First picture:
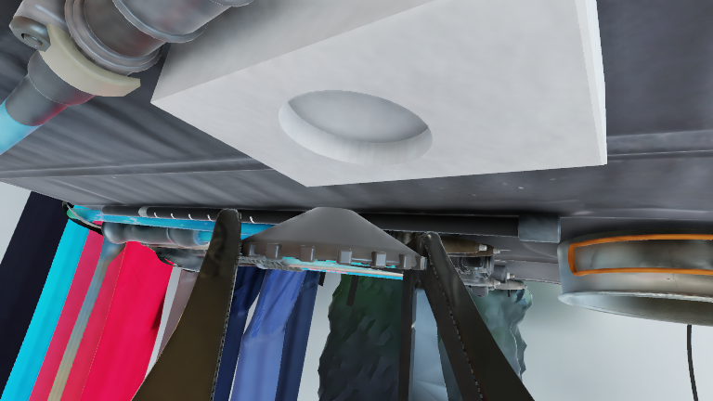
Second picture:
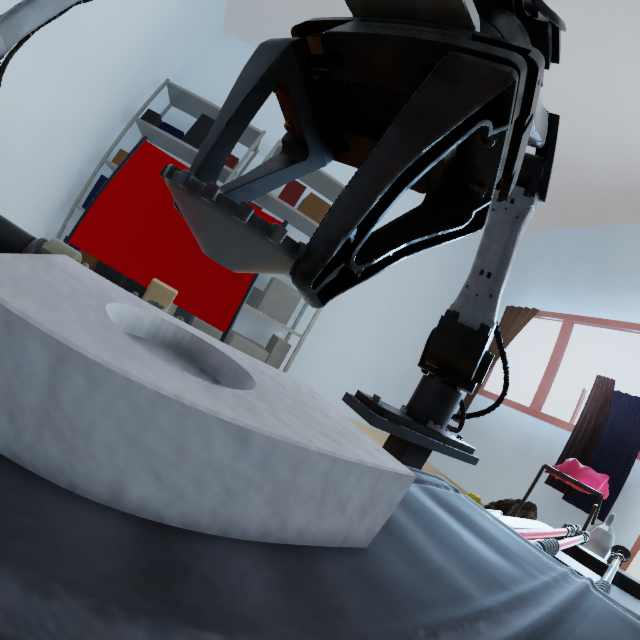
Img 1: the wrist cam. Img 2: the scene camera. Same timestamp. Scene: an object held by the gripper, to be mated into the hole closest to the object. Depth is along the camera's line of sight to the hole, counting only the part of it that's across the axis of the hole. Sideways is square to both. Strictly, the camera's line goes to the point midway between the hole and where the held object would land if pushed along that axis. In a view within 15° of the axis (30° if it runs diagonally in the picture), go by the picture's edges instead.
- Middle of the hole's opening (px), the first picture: (354, 134)
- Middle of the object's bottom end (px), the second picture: (220, 262)

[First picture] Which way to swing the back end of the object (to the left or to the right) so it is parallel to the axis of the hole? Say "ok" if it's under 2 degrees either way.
Left

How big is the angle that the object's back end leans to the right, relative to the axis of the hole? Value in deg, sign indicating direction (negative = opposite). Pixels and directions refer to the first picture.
+5
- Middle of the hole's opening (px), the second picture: (182, 343)
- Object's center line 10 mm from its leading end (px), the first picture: (331, 244)
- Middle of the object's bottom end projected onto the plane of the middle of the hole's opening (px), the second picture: (177, 340)
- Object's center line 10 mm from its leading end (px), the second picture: (239, 231)
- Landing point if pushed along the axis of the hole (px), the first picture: (348, 133)

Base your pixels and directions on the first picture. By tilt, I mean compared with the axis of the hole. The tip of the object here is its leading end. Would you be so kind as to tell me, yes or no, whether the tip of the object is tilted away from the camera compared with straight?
No

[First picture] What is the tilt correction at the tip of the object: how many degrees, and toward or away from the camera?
7° away from the camera
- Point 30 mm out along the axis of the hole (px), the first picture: (337, 229)
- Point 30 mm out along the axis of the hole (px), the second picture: (235, 248)
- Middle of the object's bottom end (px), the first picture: (334, 210)

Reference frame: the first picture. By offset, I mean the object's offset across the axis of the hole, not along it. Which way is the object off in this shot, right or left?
It's off to the left.
